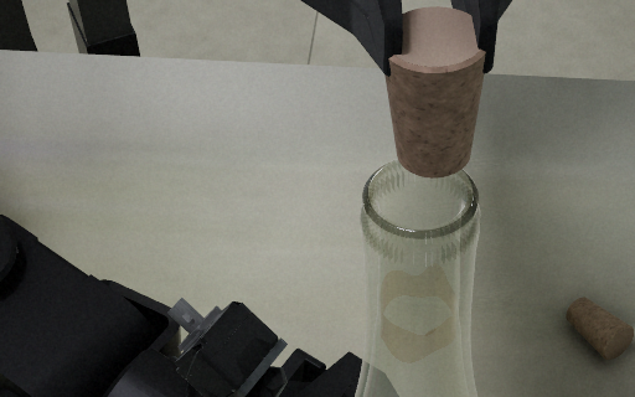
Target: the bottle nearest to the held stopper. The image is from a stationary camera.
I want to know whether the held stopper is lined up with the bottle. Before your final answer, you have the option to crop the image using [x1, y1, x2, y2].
[345, 0, 635, 290]
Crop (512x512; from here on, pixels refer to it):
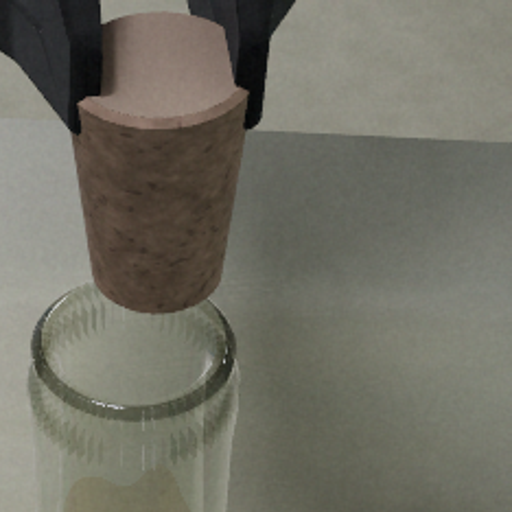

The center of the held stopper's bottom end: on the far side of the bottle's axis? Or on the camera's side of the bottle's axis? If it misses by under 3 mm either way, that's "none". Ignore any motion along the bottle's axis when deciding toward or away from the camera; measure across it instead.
none

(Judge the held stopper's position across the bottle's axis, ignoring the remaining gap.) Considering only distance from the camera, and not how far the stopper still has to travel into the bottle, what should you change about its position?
Move it farther from the camera

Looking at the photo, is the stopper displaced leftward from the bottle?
No

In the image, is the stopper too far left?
No
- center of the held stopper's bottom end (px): (156, 274)
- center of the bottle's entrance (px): (133, 339)
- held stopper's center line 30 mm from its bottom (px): (158, 86)
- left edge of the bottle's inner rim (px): (51, 336)
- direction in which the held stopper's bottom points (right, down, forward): [0.07, 0.72, 0.69]
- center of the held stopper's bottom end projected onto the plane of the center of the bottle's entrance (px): (153, 347)
